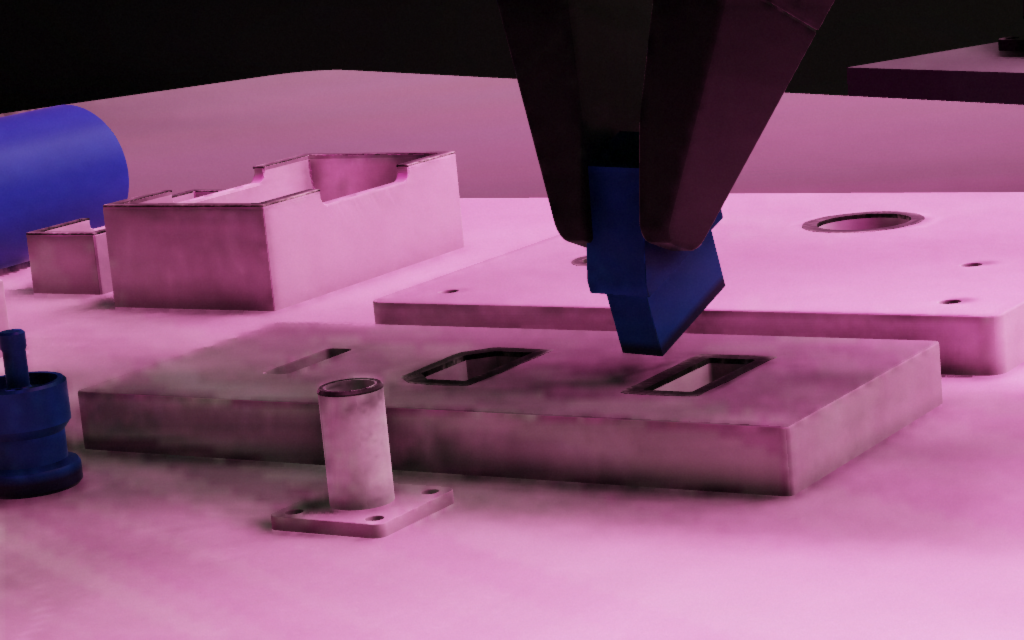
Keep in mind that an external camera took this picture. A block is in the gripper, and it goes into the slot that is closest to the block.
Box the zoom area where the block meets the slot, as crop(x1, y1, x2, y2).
crop(510, 80, 920, 490)
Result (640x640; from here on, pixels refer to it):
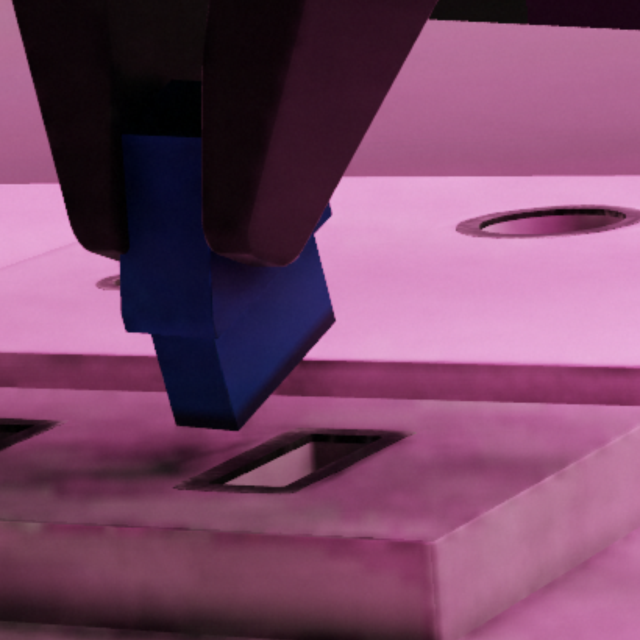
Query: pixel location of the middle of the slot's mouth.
x=297, y=459
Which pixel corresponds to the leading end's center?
x=257, y=372
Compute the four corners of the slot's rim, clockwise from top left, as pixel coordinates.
x=205, y=483, x=309, y=433, x=386, y=436, x=284, y=487
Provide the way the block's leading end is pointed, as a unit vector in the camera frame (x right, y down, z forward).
[0.25, 0.85, 0.47]
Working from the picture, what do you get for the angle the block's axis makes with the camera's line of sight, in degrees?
61°
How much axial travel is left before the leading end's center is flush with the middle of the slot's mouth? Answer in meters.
0.007 m
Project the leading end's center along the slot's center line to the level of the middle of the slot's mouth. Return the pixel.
x=263, y=447
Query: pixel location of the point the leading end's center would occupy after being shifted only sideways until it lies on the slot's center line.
x=291, y=383
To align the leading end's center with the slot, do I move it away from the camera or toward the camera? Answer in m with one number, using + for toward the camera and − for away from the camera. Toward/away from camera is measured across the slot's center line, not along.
0.006
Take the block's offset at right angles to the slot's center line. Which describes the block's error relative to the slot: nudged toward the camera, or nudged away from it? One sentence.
It's nudged away from the camera.
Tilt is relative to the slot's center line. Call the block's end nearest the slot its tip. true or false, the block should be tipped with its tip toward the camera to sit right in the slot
true
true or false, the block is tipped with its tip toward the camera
false
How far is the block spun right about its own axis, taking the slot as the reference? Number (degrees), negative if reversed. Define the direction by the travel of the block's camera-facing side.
-4
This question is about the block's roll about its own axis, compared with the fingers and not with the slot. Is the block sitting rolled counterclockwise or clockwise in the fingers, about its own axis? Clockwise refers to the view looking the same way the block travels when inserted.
Clockwise
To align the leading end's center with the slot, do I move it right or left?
Right
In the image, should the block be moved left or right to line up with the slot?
Right
